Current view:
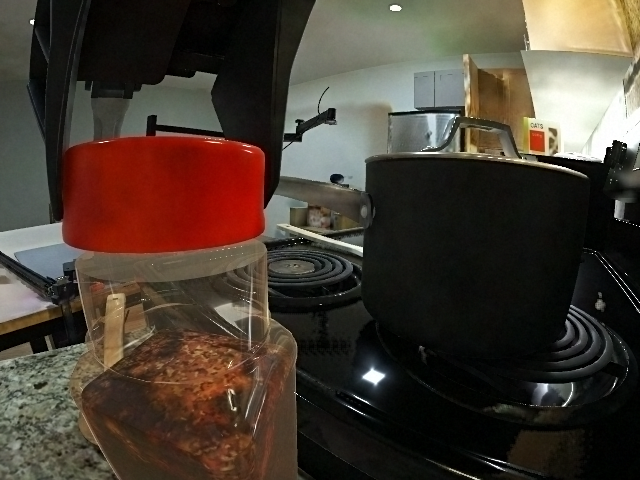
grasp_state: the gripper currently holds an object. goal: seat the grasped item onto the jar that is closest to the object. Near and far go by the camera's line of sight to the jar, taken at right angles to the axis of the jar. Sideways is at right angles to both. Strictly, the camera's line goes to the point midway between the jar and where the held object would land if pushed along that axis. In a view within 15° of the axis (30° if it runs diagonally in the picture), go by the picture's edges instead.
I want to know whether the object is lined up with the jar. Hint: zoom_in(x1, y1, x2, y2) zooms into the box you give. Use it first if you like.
zoom_in(0, 60, 330, 390)
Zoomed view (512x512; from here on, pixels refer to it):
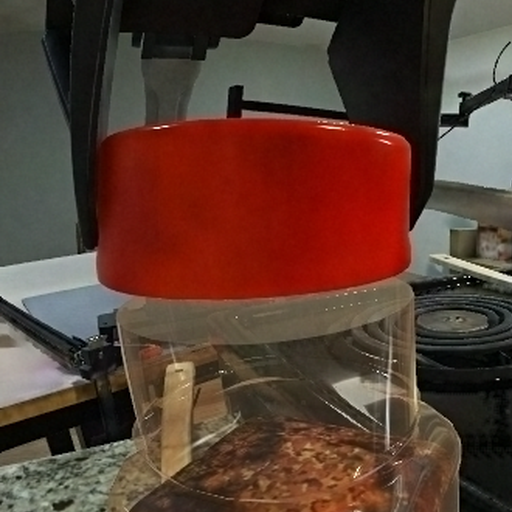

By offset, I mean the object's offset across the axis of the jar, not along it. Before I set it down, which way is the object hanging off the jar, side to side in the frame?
Left

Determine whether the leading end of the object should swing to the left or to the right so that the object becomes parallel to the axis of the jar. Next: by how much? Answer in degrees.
0 degrees

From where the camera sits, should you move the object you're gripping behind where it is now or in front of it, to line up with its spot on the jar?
In front

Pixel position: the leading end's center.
(254, 263)

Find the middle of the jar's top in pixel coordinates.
(263, 292)

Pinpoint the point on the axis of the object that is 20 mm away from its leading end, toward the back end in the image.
(253, 149)

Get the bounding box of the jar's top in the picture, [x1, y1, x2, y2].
[114, 266, 414, 342]

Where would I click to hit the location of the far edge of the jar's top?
(261, 267)

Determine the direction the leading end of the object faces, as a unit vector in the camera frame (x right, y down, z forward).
[-0.05, 0.98, 0.19]

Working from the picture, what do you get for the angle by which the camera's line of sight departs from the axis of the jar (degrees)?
77 degrees

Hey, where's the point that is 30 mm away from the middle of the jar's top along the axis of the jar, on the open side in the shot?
(263, 109)

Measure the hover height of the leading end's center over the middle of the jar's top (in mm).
4.0 mm

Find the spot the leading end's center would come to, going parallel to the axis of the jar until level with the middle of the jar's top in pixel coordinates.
(255, 285)
